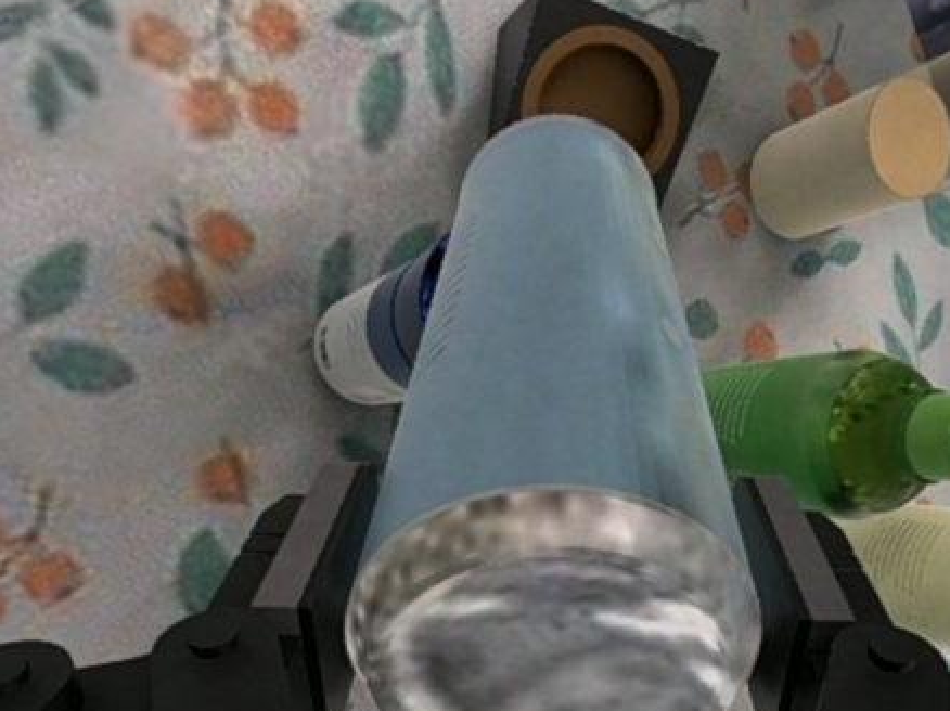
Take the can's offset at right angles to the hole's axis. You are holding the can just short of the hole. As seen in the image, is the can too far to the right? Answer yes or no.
No

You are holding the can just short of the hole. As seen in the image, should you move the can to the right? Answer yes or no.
Yes

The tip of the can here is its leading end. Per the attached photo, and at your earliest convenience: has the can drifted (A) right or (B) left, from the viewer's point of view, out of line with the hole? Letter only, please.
B

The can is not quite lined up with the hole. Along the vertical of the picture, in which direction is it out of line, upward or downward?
Downward

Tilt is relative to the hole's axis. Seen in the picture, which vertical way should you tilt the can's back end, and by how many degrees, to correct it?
Up, 8.4°
